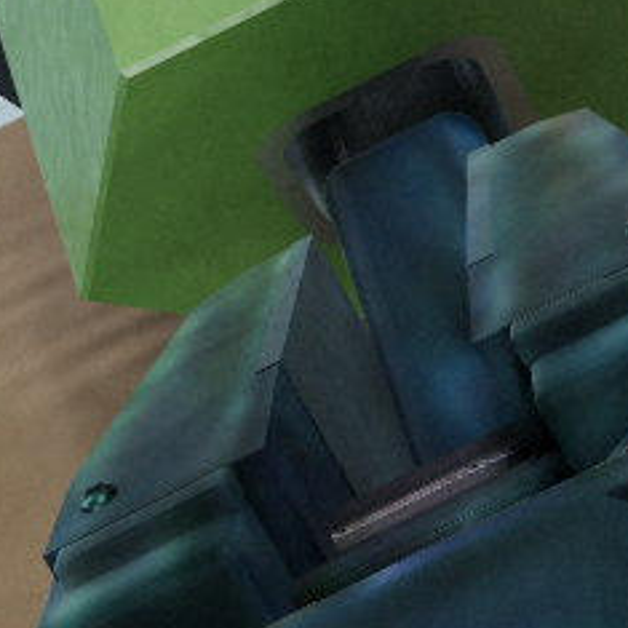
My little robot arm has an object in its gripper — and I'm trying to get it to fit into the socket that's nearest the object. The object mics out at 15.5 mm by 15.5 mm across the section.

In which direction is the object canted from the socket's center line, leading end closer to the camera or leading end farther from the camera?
farther
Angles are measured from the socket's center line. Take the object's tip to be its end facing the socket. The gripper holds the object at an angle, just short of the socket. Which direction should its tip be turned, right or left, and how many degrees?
Left, 3 degrees
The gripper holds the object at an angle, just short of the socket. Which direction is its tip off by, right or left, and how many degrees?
Right, 3 degrees
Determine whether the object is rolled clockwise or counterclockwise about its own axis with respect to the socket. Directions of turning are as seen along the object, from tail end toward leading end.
counterclockwise
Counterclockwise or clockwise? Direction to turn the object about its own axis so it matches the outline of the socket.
clockwise
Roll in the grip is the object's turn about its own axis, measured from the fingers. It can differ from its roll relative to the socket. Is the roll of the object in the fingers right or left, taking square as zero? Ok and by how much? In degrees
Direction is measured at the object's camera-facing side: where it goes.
right, 1 deg
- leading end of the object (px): (413, 170)
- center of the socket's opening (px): (402, 144)
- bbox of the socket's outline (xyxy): [272, 45, 522, 235]
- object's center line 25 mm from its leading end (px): (499, 395)
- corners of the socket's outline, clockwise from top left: (272, 144), (470, 45), (522, 144), (339, 235)
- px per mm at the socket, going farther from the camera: 5.6
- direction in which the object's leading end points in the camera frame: [-0.26, -0.65, 0.71]
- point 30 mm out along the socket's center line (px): (526, 424)
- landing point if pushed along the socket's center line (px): (401, 142)
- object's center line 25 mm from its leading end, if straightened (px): (518, 404)
